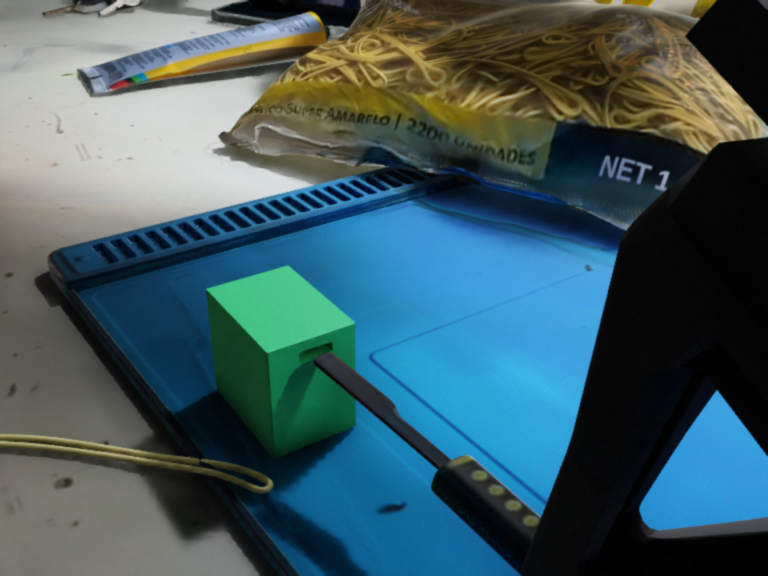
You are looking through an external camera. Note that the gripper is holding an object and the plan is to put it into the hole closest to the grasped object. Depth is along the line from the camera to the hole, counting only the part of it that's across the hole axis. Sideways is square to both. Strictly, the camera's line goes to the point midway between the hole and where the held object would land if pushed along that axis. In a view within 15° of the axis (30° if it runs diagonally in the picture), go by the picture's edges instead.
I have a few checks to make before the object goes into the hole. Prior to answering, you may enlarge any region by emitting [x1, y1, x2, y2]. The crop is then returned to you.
[270, 300, 430, 460]
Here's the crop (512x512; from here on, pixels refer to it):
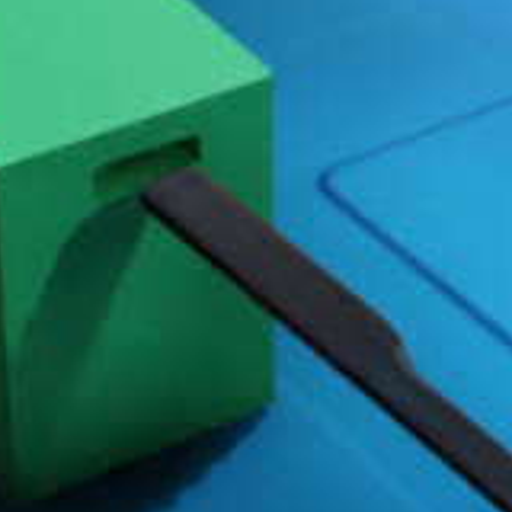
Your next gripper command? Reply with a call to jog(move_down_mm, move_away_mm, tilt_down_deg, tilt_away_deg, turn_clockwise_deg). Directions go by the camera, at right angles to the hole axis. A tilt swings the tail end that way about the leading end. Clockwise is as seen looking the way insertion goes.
jog(0.1, 0.4, 1, -10, -11)
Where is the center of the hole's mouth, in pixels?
(146, 165)
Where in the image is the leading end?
(160, 176)
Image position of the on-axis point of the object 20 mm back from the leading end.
(333, 331)
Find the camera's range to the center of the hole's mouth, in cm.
20.3 cm
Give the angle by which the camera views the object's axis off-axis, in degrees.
53°
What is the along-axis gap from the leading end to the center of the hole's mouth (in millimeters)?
2.3 mm
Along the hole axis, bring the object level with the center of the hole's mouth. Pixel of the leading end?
(145, 161)
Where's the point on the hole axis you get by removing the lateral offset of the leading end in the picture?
(162, 180)
